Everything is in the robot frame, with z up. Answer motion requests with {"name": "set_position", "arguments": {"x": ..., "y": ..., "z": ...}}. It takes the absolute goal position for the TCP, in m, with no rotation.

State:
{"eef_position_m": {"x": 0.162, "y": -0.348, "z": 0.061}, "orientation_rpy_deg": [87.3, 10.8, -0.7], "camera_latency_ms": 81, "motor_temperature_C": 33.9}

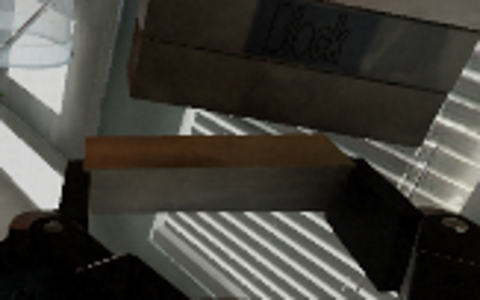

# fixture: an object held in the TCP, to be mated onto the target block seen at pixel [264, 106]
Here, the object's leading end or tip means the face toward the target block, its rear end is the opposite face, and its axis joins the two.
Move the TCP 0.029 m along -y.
{"name": "set_position", "arguments": {"x": 0.162, "y": -0.377, "z": 0.061}}
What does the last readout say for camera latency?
81 ms
